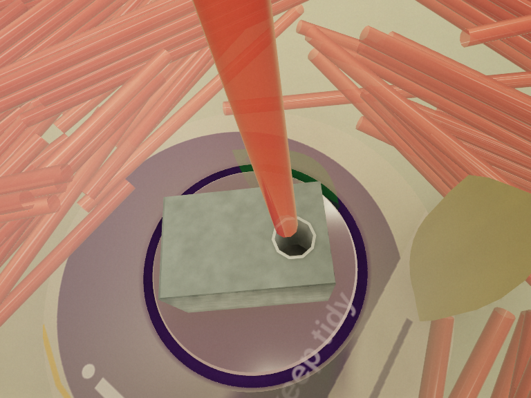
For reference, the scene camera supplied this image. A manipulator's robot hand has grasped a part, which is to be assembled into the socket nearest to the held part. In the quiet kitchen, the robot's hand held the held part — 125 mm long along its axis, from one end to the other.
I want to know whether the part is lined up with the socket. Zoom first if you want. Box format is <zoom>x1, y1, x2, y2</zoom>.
<zoom>200, 160, 340, 300</zoom>
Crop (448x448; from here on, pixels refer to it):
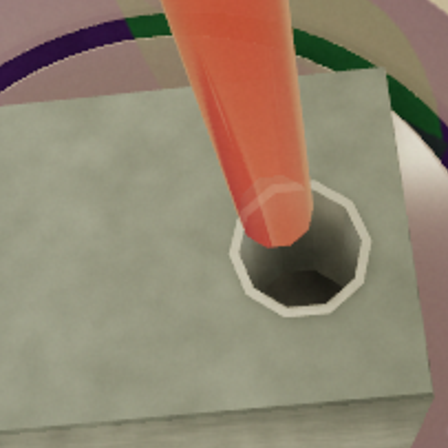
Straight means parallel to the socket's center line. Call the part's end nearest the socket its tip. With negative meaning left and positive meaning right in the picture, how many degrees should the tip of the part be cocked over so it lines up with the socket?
-1.9°
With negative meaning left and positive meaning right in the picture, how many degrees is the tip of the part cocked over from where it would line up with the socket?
1.9°
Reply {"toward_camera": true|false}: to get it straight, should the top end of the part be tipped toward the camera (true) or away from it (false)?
{"toward_camera": false}
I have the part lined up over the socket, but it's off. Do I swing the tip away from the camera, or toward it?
Toward the camera.
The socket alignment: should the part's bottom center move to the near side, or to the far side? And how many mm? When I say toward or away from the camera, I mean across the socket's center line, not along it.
near side, 0.3 mm
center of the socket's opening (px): [300, 247]
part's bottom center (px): [275, 211]
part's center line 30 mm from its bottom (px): [237, 51]
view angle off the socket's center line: 18.2°
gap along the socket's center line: 7.9 mm
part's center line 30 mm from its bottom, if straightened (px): [254, 4]
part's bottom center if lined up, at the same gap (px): [298, 213]
